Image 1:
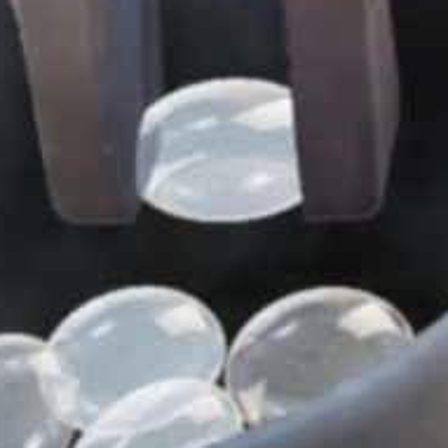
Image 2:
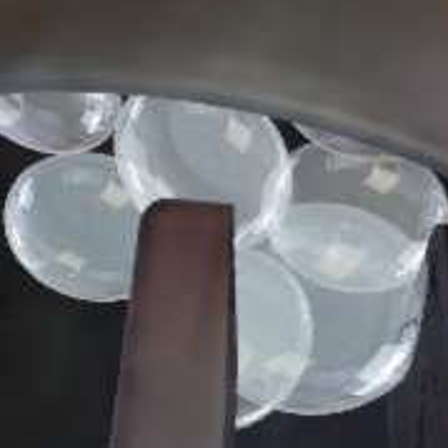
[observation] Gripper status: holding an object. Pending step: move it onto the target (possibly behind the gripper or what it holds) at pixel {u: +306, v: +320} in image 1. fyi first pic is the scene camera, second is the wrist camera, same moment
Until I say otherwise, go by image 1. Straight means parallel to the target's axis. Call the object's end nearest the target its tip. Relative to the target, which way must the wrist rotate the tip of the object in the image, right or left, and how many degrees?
Right, 11 degrees

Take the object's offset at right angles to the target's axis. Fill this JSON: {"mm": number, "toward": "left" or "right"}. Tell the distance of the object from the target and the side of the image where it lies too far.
{"mm": 2.6, "toward": "left"}

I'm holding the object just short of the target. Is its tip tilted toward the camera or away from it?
Toward the camera.

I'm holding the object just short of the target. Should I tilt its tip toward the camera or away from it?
Away from the camera.

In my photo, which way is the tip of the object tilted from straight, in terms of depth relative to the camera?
Toward the camera
